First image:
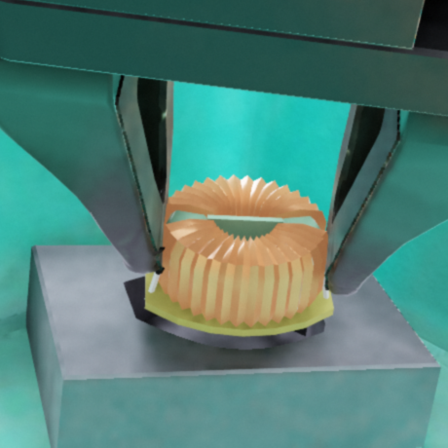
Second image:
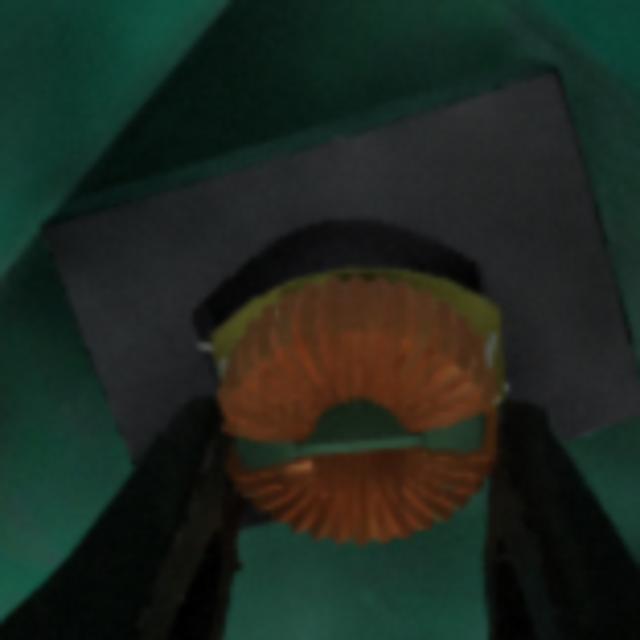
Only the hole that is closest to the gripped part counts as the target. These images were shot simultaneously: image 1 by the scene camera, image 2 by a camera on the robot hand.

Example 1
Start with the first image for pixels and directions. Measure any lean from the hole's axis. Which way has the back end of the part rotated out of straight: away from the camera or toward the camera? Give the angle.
Toward the camera, 9°
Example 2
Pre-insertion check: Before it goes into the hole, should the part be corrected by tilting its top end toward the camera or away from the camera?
Its top end should be tilted 9° away from the camera.
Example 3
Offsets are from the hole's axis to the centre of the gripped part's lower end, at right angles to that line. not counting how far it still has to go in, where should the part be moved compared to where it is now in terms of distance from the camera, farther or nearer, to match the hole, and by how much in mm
farther, 2.2 mm
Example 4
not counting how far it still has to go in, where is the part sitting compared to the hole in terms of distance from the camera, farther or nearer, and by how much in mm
nearer, 2.2 mm
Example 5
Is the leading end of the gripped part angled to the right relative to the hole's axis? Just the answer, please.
Yes
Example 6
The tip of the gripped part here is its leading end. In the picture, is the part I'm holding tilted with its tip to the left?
No
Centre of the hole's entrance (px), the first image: (228, 304)
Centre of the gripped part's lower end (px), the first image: (235, 289)
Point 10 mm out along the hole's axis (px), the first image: (235, 255)
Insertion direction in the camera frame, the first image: [-0.15, 0.92, 0.36]
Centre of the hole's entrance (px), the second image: (352, 342)
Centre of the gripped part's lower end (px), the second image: (358, 372)
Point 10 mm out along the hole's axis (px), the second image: (351, 373)
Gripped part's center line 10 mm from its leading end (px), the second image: (355, 420)
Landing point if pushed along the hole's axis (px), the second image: (358, 359)
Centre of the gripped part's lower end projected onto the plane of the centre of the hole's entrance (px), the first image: (231, 311)
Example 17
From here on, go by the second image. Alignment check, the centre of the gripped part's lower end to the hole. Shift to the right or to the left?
Left
